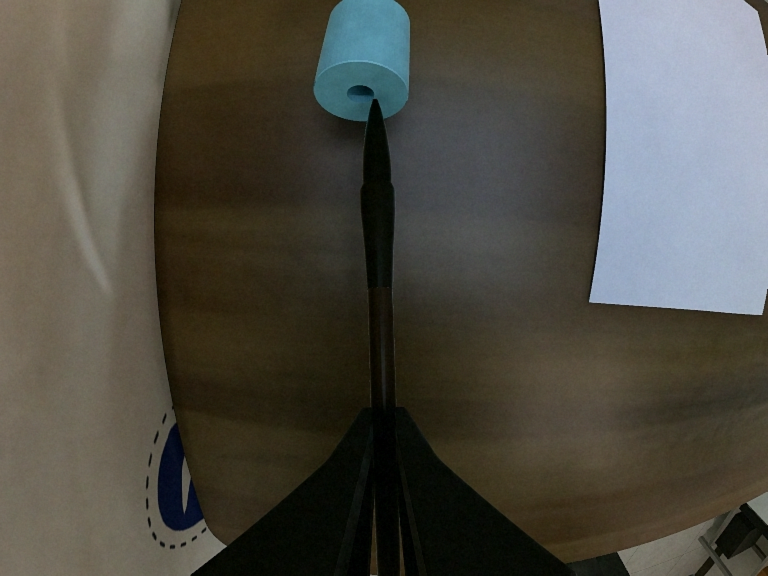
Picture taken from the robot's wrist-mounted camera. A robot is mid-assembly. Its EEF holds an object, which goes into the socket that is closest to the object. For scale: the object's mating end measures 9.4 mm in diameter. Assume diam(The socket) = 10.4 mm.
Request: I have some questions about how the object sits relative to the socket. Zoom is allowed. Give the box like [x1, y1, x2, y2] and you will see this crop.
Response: [340, 70, 440, 170]
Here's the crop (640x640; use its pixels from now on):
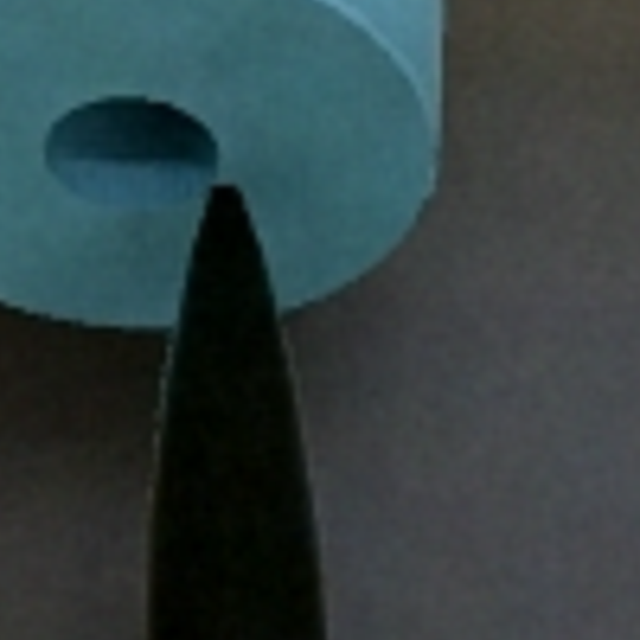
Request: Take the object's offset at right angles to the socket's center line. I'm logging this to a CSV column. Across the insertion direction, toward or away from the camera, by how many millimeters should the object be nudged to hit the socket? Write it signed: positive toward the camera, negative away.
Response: 2
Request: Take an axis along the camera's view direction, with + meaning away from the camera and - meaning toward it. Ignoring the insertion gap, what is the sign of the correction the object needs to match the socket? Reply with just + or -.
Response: -
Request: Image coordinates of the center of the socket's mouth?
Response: [131, 155]
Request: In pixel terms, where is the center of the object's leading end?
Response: [225, 186]
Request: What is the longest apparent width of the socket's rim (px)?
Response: 177 px
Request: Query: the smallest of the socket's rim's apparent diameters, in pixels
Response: 111 px
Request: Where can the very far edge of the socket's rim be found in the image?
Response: [127, 209]
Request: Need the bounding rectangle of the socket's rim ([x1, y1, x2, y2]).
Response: [43, 97, 220, 209]
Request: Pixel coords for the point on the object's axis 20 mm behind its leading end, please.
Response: [231, 458]
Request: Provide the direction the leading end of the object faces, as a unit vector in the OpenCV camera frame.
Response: [-0.03, -0.99, 0.17]
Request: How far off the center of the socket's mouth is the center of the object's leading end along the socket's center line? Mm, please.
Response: 0 mm
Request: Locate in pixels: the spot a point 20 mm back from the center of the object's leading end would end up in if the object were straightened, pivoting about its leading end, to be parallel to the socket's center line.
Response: [202, 454]
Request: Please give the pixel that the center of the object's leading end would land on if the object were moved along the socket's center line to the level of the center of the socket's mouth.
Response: [225, 181]
